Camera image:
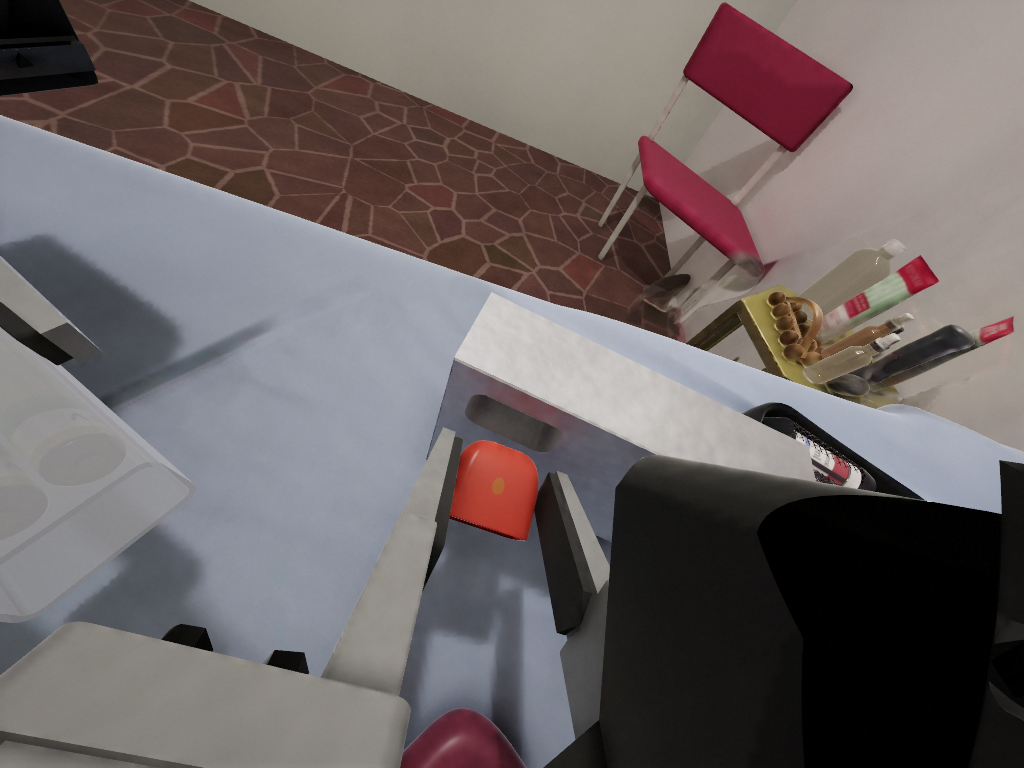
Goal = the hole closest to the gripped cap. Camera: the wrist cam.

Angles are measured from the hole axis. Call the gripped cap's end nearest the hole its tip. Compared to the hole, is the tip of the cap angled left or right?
Left.
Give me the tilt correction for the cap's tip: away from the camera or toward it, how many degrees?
Away from the camera, 9°
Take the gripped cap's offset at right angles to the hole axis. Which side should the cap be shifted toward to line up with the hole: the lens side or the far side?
the lens side
